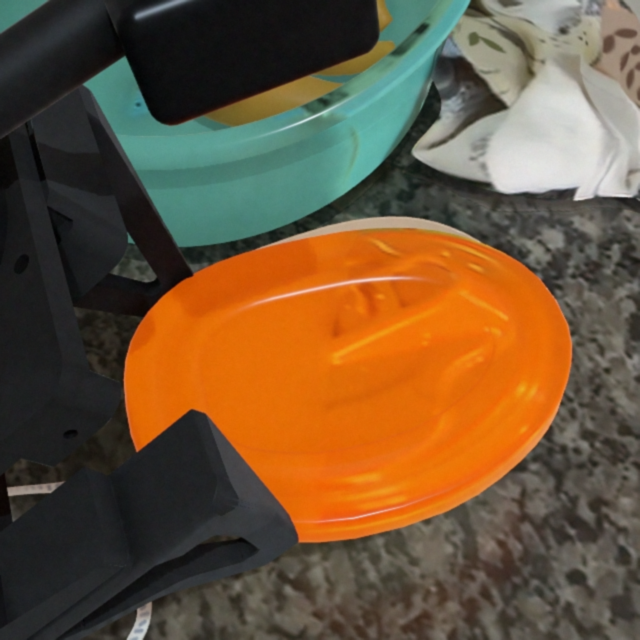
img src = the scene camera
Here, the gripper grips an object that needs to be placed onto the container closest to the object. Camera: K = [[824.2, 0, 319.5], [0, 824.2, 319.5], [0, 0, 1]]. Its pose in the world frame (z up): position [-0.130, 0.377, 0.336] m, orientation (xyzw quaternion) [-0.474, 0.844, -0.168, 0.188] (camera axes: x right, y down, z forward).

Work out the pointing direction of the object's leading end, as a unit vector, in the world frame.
[-0.10, 0.18, -0.98]

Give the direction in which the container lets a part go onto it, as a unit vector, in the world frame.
[0.00, 0.00, -1.00]

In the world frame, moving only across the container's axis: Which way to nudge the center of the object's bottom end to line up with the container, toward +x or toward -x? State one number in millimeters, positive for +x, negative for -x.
19

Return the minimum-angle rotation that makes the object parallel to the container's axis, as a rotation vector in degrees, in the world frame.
[-10, -6, 0]

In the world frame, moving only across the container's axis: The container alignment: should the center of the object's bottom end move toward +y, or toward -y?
-y

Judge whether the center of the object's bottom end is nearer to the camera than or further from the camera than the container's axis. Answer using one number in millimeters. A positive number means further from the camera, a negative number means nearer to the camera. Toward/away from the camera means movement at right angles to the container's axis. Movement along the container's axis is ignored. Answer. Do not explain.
-20

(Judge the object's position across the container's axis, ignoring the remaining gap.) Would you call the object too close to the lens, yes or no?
Yes

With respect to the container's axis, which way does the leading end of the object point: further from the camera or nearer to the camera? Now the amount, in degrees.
nearer, 8 degrees

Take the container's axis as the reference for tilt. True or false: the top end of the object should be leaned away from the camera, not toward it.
False

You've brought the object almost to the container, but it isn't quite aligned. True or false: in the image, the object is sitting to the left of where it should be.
False

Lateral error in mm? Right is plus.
2 mm
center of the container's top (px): (334,340)
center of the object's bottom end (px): (350,374)
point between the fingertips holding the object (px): (231,413)
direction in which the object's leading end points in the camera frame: [0.05, 0.61, 0.79]
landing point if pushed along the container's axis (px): (356,392)
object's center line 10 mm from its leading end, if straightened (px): (346,360)
